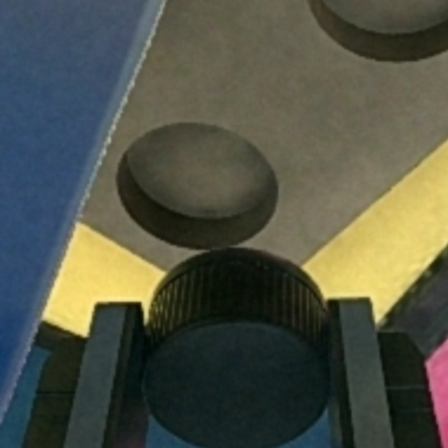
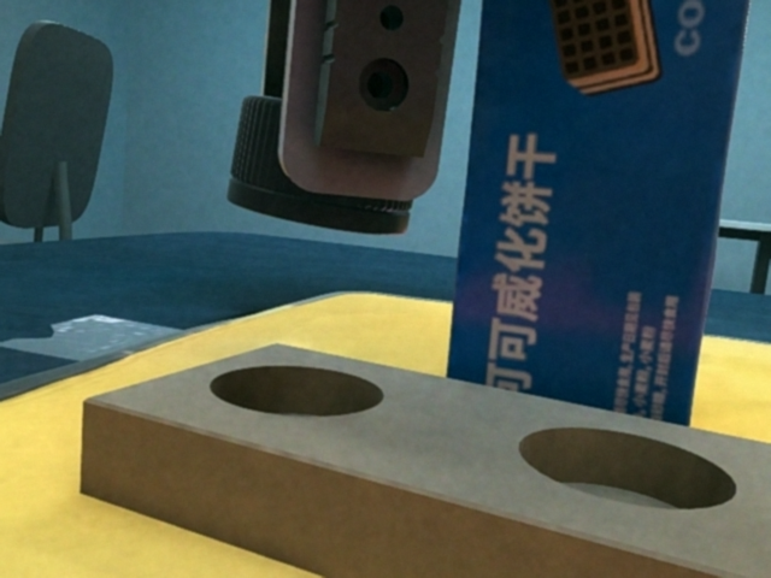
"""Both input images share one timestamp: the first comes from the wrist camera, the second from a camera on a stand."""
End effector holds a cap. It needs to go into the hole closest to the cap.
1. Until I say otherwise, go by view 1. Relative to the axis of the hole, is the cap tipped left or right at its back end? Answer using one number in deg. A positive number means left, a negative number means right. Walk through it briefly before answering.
Leading end at x=238, y=317
10 mm back along its center line: x=236, y=359
If it were straight, that would be at x=232, y=363
The difference has a component of 3.3 px right
At about 6.25 px/mm, that's 3.3 / 6.25 = 0.5 mm
Its back end leans asin(0.5 / 10) = 3° that way, so its leading end points left
Answer: -3
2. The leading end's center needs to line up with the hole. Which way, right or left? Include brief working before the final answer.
Leading end at x=238, y=317, hole at x=196, y=189
Gap along the axis ≈ 33.1 mm
Pushed straight in, it lands at x=253, y=194
Its miss has a component of 56.8 px right
Scale that way ≈ 5.05 px/mm
Offset = 56.8 / 5.05 = 11.2 mm
Answer: left
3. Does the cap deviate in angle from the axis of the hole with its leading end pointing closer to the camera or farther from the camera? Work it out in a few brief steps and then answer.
If it were straight, the cap would be seen about 47° from end-on
It's seen about 41° from end-on
Its back end leans 47 - 41 = 6° closer to the camera, so its leading end points farther from the camera
Answer: farther
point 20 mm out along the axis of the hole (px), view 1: x=182, y=258
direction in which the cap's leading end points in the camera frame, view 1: [0.02, -0.53, 0.85]
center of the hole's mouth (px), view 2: x=298, y=388
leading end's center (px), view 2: x=317, y=215
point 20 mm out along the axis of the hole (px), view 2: x=306, y=283
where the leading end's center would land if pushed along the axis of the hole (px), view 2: x=302, y=407
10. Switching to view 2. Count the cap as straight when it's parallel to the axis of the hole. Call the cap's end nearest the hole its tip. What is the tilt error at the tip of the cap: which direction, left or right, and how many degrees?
Left, 6°
